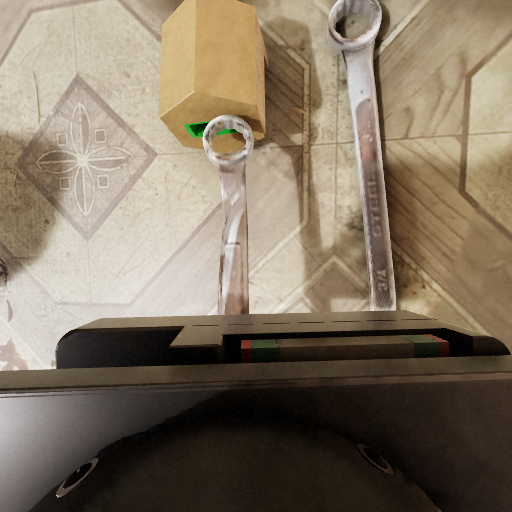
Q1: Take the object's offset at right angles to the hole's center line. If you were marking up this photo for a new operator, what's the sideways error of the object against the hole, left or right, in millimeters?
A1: Right, 7 mm
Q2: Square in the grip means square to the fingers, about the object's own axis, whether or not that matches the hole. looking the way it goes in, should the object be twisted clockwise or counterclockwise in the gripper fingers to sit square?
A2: clockwise
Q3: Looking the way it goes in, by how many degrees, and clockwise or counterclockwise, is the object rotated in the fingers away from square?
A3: It's rotated 3° counterclockwise away from square.
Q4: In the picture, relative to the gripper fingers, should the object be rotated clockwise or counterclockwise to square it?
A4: It should be rotated clockwise.
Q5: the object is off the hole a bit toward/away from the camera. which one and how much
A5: toward, 10 mm
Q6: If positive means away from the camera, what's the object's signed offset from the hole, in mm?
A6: -10 mm
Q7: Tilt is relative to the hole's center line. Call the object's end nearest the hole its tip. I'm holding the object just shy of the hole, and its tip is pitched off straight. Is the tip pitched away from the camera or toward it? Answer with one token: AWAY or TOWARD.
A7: TOWARD
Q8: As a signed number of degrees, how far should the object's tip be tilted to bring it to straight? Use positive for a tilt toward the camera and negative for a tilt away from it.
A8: -4°
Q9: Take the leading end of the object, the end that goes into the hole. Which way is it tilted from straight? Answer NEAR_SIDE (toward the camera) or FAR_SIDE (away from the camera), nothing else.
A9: NEAR_SIDE
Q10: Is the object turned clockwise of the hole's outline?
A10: Yes.
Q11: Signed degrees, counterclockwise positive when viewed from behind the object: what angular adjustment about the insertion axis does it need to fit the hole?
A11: +12
